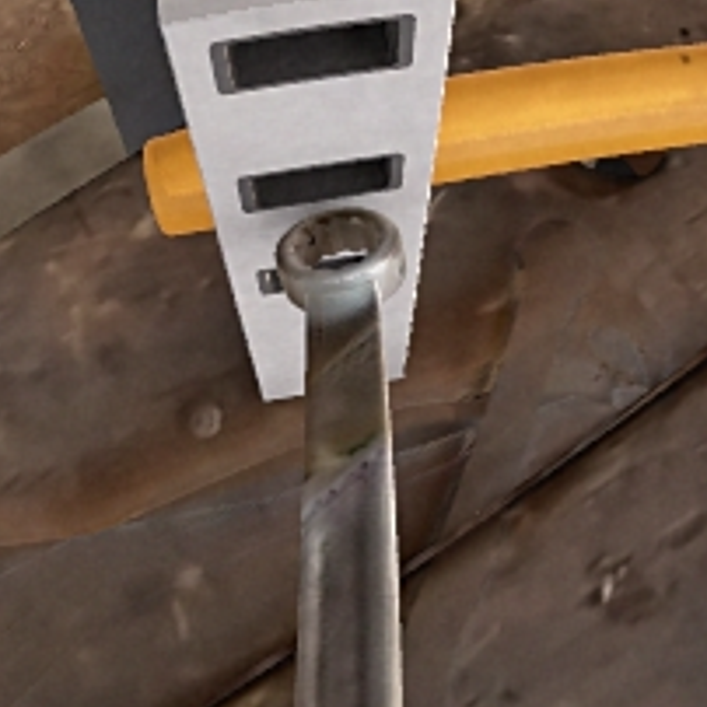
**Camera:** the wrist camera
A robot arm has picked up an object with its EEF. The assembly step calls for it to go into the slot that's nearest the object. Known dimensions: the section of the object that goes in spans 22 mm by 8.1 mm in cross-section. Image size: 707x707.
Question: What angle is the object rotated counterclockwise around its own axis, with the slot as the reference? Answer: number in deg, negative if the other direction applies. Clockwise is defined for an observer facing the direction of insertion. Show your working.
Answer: Across its leading end, its midline runs from [309, 229] to [368, 219]
Matched to the slot, that would run from [309, 225] to [368, 223]
So it's rolled about 9° counterclockwise
=> 9

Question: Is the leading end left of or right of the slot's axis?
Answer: Right

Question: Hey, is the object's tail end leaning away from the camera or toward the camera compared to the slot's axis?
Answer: Toward

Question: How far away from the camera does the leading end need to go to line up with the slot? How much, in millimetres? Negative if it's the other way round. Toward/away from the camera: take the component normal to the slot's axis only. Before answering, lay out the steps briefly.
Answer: Leading end at [338, 224], slot at [321, 183]
Gap along the axis ≈ 4.5 mm
Pushed straight in, it lands at [334, 203]
Its miss has a component of 22.8 px away from the camera
Scale that way ≈ 2.8 px/mm
Offset = 22.8 / 2.8 = 8.1 mm
=> -8.1

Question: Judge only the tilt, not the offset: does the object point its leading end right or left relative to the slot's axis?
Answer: Right
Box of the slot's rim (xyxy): [249, 156, 391, 209]
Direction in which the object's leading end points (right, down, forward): [0.02, -0.75, 0.66]
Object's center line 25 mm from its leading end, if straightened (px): [364, 350]
